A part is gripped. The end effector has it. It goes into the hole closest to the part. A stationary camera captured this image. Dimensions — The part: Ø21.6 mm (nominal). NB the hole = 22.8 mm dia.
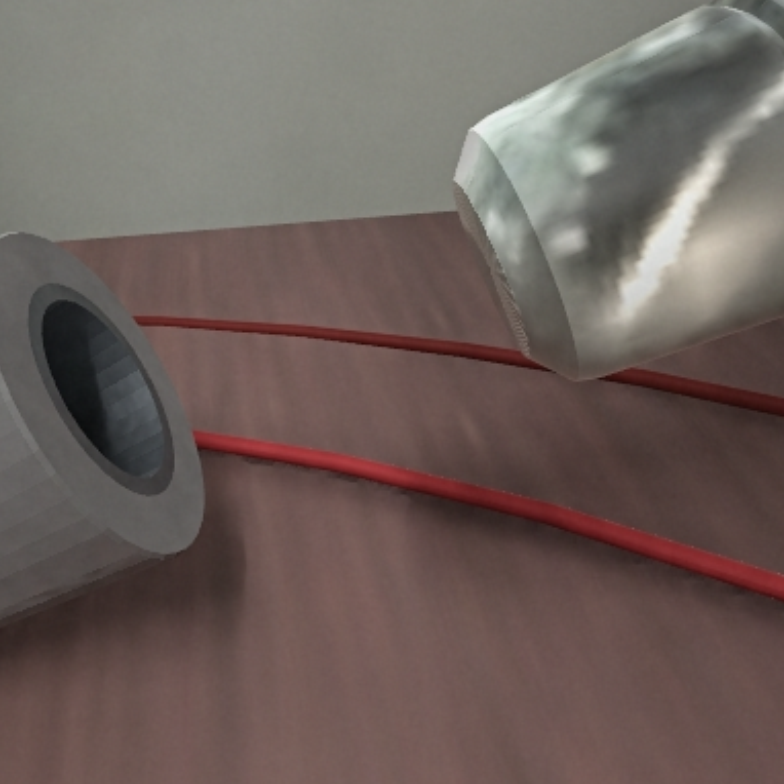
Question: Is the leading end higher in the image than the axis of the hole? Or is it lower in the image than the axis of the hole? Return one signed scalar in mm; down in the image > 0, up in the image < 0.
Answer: 7.7
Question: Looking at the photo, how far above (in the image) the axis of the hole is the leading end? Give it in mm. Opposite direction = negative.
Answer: -7.7
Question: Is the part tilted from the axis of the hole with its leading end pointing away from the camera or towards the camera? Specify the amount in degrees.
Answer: towards, 3°
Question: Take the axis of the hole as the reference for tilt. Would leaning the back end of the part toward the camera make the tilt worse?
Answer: No
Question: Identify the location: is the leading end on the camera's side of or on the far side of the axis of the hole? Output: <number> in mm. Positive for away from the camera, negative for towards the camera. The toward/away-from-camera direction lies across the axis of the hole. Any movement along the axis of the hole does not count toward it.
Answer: -6.7
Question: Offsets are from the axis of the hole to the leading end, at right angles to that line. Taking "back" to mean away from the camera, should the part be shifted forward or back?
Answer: back
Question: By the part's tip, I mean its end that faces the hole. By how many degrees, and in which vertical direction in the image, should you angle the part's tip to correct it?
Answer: 5° down
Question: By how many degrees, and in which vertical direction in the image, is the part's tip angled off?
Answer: 5° up
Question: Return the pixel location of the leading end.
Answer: (489, 269)
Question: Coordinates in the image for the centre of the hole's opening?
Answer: (107, 386)
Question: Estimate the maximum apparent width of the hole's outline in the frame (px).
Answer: 199 px
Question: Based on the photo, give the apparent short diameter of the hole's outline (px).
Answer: 81 px
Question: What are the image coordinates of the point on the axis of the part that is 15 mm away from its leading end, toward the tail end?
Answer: (735, 165)
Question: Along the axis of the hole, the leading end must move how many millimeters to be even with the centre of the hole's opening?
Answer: 36.3 mm
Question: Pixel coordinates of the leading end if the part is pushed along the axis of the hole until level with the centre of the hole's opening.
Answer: (118, 459)
